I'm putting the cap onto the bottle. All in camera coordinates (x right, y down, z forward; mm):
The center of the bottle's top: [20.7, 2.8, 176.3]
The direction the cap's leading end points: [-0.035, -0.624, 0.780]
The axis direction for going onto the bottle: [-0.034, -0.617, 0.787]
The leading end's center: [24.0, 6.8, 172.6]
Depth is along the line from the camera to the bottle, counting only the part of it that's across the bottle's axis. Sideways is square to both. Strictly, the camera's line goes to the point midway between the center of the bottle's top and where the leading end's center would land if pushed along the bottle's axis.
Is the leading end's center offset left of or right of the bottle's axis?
right
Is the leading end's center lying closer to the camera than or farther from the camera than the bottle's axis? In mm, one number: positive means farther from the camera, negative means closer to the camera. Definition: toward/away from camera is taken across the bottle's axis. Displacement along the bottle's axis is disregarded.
2
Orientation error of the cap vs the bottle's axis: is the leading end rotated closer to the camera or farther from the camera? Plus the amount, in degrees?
closer, 1°
